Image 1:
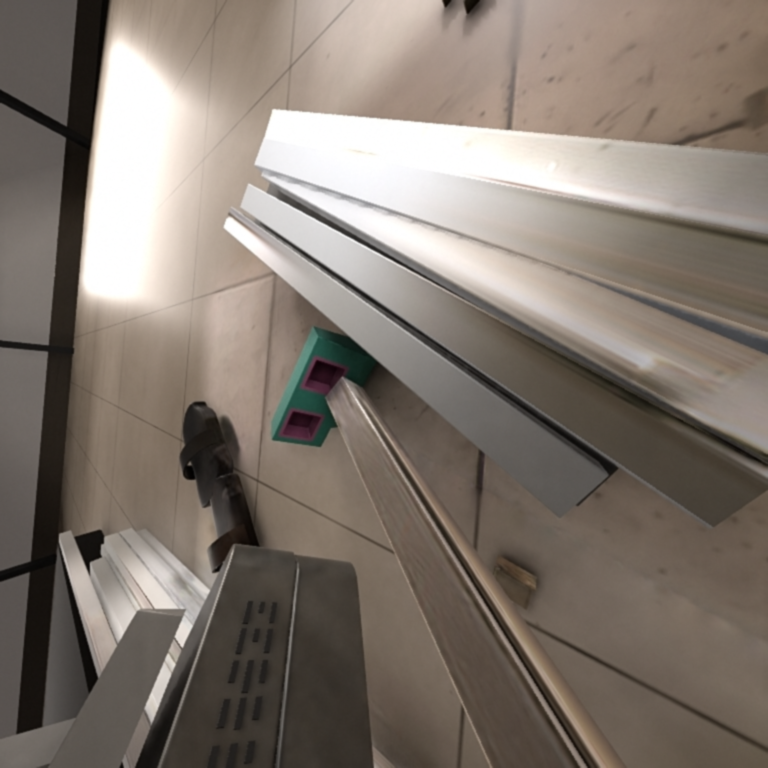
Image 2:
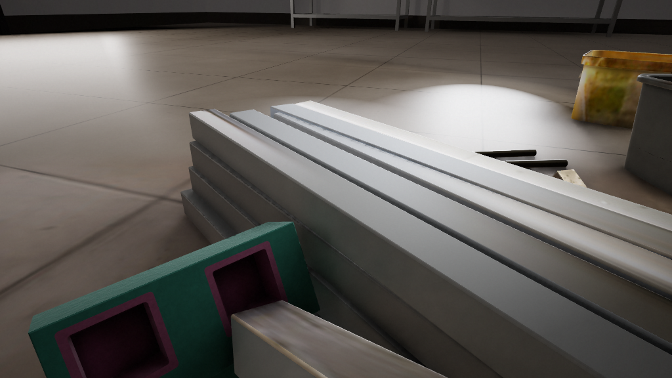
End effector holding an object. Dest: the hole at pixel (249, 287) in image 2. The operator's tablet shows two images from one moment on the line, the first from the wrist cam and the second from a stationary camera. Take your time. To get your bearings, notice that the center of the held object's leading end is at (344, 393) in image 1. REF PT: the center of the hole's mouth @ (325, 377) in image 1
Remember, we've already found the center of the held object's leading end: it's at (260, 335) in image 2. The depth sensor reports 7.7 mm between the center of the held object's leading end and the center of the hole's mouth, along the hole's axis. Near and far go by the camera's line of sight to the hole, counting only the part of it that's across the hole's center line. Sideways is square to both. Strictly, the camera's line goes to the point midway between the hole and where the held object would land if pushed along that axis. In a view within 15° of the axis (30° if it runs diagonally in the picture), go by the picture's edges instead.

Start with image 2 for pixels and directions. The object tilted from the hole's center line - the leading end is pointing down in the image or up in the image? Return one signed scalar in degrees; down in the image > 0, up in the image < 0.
-3
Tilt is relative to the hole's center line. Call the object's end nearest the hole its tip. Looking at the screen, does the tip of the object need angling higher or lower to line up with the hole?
Lower
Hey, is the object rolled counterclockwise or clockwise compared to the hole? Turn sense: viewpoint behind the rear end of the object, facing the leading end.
Clockwise
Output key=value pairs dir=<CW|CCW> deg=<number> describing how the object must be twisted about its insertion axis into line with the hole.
dir=CCW deg=13
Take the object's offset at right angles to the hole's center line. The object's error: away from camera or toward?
Away from the camera.
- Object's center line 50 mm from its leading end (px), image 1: (368, 434)
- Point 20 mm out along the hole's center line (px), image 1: (330, 390)
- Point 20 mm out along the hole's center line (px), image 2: (271, 294)
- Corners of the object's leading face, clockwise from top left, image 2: (230, 314), (283, 299), (287, 354), (234, 375)
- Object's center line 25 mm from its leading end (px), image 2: (293, 358)
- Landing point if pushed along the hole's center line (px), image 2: (251, 330)
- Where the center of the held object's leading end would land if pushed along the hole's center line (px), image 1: (342, 388)
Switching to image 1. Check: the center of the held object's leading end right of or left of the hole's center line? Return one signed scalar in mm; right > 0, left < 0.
8.8
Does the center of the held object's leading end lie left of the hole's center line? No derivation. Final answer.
No
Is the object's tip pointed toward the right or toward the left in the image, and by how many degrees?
Toward the left, 2°
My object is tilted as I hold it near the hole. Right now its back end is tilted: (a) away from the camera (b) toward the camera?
a
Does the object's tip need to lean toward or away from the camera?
It needs to lean away from the camera.
